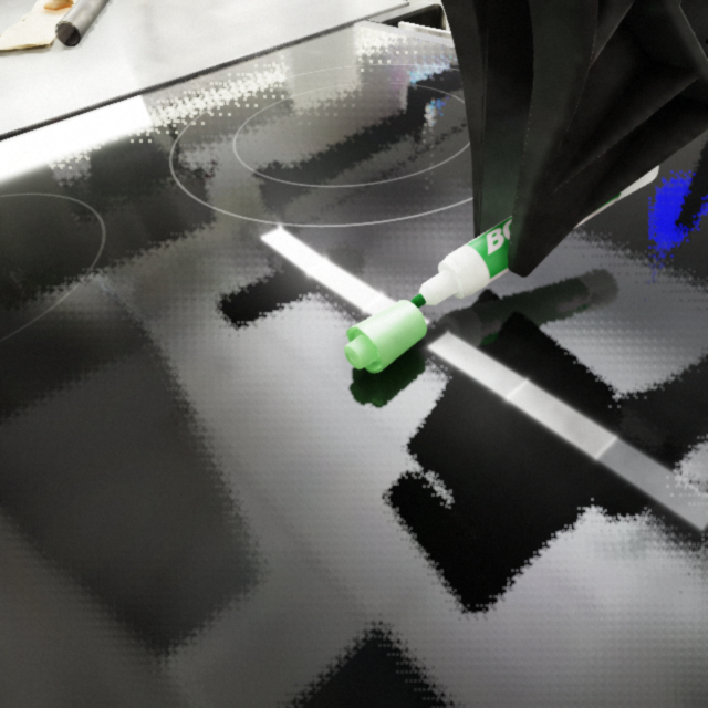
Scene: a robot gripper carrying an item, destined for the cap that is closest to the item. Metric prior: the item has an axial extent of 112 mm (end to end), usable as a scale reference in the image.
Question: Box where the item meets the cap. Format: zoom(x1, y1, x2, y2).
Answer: zoom(350, 220, 480, 350)
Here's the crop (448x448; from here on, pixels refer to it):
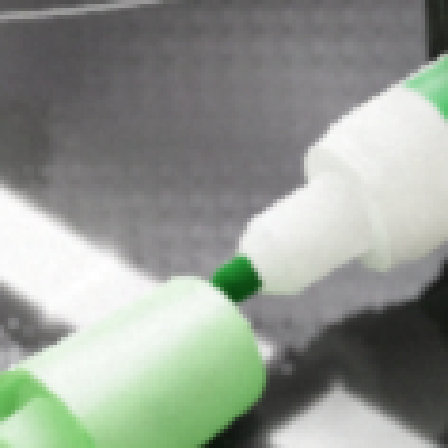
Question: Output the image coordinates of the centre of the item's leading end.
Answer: (204, 301)
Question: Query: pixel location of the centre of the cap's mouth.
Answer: (212, 341)
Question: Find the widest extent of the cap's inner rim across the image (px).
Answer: 135 px
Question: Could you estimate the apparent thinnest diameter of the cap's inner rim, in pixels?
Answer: 70 px
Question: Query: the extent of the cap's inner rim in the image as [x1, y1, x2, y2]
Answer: [165, 281, 259, 400]
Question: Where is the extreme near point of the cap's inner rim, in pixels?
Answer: (242, 322)
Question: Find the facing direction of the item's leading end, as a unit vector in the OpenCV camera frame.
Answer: [-0.83, 0.53, -0.15]
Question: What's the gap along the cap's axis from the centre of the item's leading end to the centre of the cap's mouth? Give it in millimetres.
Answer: 4 mm
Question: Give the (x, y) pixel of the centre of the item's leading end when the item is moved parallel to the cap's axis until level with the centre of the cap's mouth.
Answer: (178, 318)
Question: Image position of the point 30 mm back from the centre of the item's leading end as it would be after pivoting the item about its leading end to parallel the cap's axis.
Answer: (393, 177)
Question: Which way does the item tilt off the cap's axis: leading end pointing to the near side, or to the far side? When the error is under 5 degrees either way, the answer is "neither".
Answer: Far side
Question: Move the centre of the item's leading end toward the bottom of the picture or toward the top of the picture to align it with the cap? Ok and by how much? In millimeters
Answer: Down, 4 mm
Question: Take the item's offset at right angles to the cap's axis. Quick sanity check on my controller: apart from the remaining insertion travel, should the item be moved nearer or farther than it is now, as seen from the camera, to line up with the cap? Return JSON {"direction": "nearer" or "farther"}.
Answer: {"direction": "nearer"}
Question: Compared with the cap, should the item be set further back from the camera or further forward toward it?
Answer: Further forward
